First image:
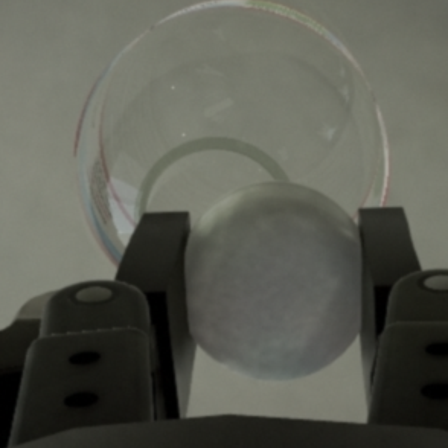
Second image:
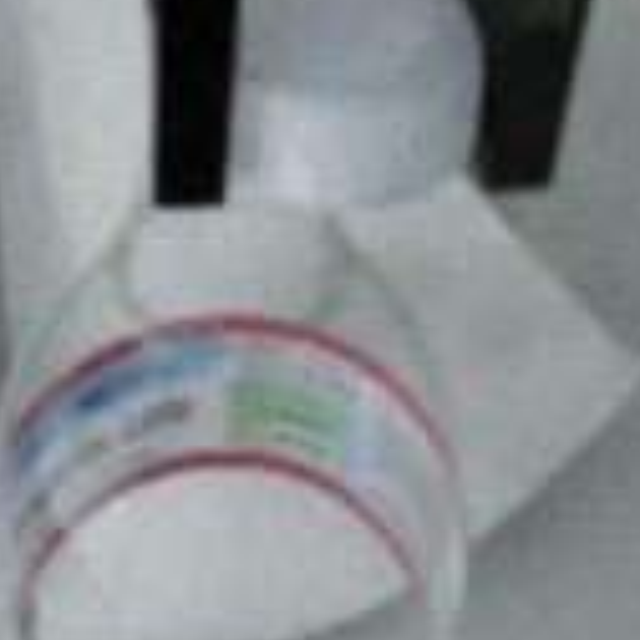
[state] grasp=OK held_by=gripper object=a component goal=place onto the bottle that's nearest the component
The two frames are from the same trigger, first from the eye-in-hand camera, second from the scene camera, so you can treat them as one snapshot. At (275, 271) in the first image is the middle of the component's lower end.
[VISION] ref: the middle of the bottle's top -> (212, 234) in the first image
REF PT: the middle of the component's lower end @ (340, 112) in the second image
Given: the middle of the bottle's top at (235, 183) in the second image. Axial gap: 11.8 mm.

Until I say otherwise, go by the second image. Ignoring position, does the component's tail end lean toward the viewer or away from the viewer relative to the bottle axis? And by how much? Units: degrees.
1.0° toward
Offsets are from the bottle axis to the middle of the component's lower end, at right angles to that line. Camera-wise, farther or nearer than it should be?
Nearer
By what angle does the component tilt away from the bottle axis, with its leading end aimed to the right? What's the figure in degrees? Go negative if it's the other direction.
0.1
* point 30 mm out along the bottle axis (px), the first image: (197, 286)
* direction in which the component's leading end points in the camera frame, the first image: [0.00, -0.28, 0.96]
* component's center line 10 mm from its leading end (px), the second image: (346, 34)
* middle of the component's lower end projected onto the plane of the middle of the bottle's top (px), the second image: (332, 198)
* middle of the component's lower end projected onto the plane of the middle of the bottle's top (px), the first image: (277, 251)
